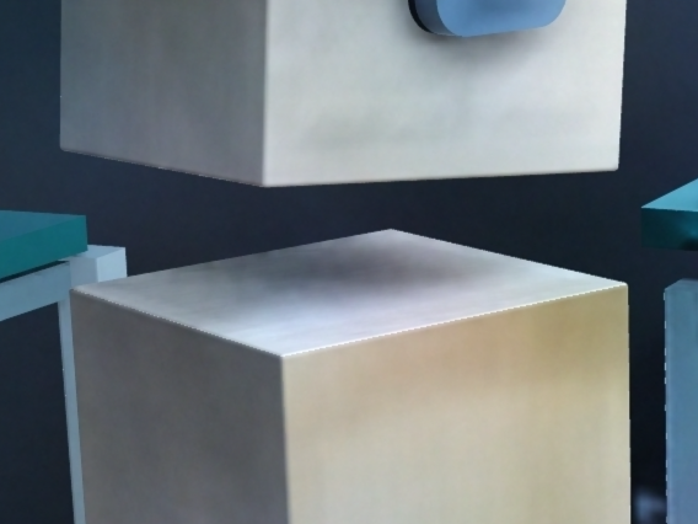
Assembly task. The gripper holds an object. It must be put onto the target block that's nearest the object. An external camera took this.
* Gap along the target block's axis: 18.0 mm
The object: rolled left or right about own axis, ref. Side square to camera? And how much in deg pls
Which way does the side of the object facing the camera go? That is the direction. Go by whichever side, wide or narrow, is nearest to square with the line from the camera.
Right, 33 degrees
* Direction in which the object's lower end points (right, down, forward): [-0.02, 0.99, 0.17]
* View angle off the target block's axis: 77 degrees
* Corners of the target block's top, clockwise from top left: (64, 286), (392, 227), (632, 282), (280, 356)
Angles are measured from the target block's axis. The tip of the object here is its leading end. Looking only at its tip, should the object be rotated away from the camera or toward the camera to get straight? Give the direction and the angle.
Away from the camera, 4°
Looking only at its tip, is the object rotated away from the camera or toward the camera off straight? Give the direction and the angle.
Toward the camera, 4°
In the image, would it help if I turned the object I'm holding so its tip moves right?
Yes
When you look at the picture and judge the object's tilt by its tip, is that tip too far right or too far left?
The tip is too far left.
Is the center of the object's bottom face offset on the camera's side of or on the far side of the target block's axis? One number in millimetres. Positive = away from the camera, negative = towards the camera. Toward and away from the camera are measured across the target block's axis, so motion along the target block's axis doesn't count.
3.7
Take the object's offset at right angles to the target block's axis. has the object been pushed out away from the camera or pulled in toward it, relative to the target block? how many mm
pushed out away from the camera, 3.7 mm
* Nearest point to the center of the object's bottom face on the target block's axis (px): (337, 164)
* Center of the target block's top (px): (342, 284)
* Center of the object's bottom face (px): (332, 160)
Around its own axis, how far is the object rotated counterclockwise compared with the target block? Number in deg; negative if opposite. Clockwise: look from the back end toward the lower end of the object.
-1
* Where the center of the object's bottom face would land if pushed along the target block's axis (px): (338, 279)
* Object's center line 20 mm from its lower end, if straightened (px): (326, 24)
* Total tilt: 6 degrees
